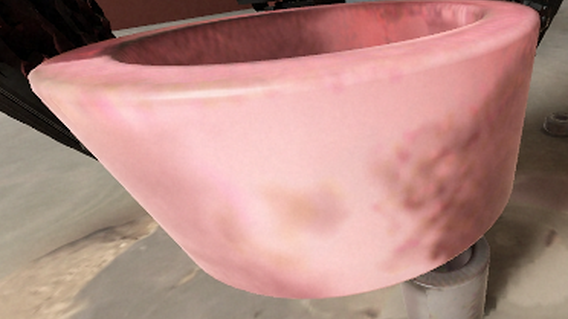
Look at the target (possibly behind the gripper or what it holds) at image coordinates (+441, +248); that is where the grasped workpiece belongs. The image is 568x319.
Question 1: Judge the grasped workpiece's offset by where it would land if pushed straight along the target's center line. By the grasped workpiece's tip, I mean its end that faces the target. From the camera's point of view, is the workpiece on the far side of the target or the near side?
The far side

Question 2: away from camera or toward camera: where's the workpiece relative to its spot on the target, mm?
away from camera, 4 mm

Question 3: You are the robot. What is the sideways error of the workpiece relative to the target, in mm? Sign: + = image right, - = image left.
-18 mm

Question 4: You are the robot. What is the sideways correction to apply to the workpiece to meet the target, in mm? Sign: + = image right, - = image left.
+18 mm
